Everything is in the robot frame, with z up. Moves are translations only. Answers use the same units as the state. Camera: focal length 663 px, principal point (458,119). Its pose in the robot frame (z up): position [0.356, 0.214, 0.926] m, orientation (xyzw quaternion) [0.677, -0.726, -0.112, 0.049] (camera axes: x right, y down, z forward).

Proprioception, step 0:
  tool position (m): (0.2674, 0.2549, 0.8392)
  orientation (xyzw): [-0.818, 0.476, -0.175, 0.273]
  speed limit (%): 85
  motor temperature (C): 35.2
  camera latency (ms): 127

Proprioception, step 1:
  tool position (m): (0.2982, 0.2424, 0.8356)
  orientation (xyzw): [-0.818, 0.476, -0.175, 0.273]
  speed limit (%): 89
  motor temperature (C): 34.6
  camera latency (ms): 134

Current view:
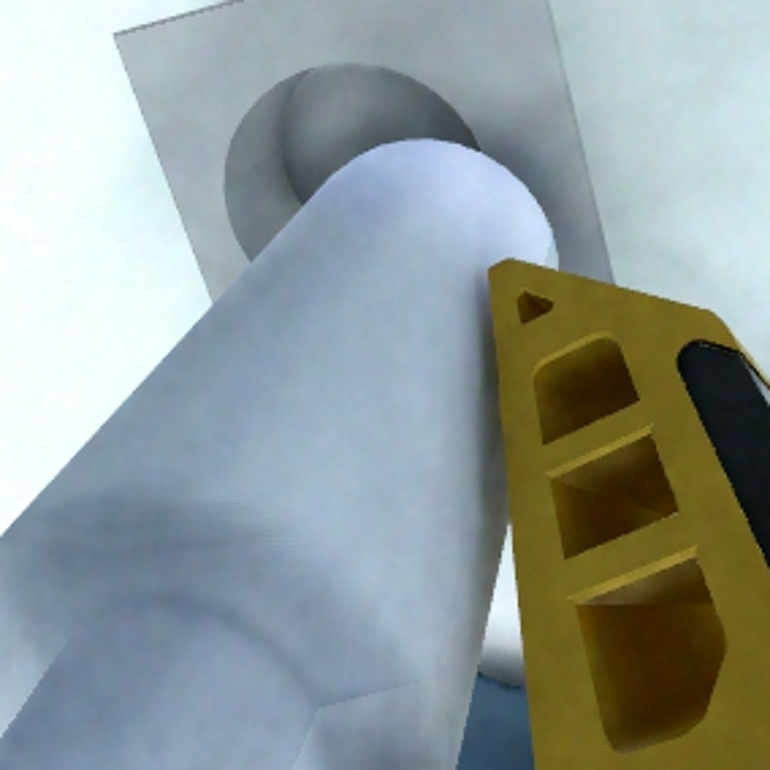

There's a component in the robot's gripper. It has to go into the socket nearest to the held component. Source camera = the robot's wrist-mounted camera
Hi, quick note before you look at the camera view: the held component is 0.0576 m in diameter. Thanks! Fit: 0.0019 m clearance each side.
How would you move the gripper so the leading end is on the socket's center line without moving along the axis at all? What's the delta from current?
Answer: (0.0150, 0.0157, 0.0000)

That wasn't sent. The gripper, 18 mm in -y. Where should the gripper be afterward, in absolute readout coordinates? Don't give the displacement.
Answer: (0.2982, 0.2244, 0.8356)

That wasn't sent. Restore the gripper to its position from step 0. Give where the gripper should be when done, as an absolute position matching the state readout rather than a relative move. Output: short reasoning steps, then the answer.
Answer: Now at (0.2982, 0.2424, 0.8356)
Move by (-0.0308, 0.0125, 0.0036)
x: 0.2982 - 0.0308 = 0.2674
y: 0.2424 + 0.0125 = 0.2549
z: 0.8356 + 0.0036 = 0.8392
Final answer: (0.2674, 0.2549, 0.8392)
